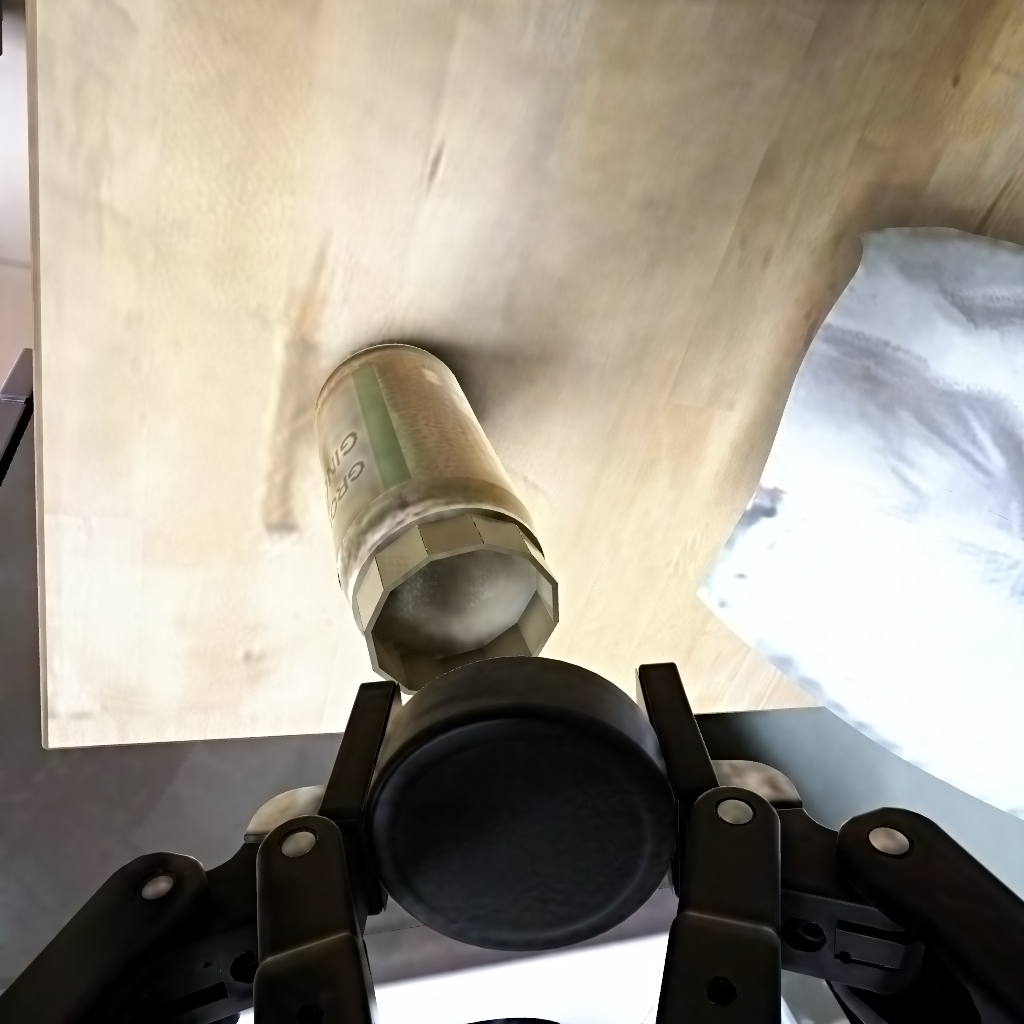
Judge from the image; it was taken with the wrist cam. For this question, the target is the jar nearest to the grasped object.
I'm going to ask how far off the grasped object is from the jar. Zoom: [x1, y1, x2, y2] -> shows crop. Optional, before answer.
[130, 390, 750, 1010]
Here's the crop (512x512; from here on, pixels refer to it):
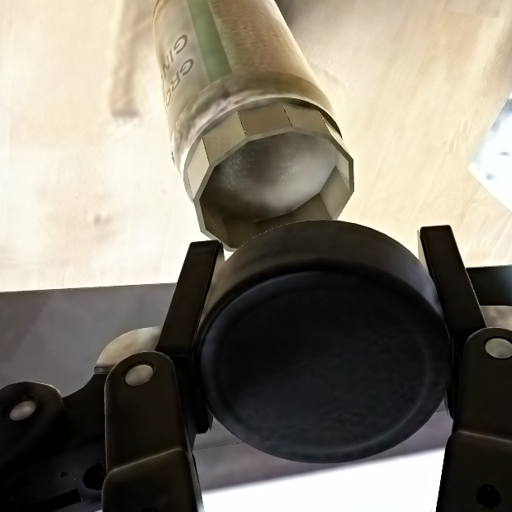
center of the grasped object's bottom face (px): [322, 318]
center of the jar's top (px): [277, 195]
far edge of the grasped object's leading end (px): [347, 406]
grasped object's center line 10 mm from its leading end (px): [322, 353]
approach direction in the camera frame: [-0.30, -0.54, 0.79]
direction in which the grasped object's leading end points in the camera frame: [0.01, -0.35, 0.94]
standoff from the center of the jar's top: 39.1 mm
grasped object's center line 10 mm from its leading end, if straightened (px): [338, 360]
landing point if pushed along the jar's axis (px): [275, 194]
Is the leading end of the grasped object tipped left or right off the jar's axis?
right
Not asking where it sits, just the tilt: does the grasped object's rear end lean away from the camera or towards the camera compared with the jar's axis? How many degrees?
18 degrees towards
